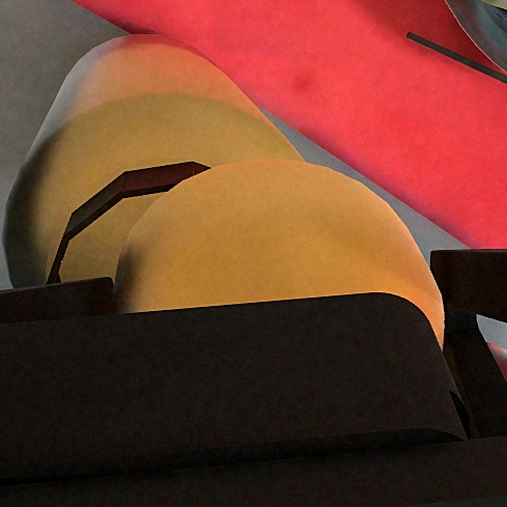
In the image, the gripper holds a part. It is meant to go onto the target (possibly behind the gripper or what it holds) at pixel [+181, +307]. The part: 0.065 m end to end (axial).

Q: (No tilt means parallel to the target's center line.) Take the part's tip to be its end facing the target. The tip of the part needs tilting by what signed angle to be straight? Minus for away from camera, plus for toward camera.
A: -7.6°

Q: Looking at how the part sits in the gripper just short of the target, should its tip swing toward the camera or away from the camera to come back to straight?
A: Its tip should swing 7.6° away from the camera.

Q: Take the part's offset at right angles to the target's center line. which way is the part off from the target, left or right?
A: right

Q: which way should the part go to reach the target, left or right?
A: left

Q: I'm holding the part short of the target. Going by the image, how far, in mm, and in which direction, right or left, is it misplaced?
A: 19 mm, right

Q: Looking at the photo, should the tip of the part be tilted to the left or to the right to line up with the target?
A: To the left.

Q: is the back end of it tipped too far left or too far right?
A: left

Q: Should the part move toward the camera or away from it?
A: away
